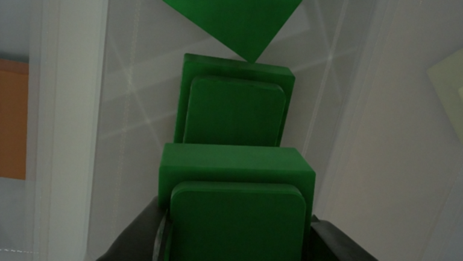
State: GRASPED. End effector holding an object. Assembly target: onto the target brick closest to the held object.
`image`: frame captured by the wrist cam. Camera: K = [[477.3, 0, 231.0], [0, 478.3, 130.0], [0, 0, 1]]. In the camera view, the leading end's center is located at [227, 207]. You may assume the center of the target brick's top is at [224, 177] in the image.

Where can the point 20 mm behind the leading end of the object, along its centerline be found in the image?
[234, 244]

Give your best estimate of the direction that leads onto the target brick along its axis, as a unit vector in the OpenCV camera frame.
[-0.10, -0.41, 0.91]

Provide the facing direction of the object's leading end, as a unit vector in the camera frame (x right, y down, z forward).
[-0.08, -0.23, 0.97]

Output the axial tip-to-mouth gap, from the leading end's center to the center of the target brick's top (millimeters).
23 mm

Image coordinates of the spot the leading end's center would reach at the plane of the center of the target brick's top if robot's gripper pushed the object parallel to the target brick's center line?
[220, 162]

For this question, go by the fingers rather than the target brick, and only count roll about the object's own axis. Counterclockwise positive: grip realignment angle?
-5°

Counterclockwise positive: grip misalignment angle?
+5°

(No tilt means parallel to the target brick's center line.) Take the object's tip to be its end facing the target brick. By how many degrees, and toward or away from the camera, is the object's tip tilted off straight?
11 degrees, away from the camera.

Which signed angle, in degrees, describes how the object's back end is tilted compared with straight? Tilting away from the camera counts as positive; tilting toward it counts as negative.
-11°

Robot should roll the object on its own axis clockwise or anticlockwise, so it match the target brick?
clockwise

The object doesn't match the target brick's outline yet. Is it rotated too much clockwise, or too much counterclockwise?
It's rotated too much counterclockwise.

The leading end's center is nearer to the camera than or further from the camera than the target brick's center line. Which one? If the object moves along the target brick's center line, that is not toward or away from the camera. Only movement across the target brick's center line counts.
nearer

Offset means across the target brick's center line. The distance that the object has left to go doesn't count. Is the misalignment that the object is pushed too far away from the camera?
No
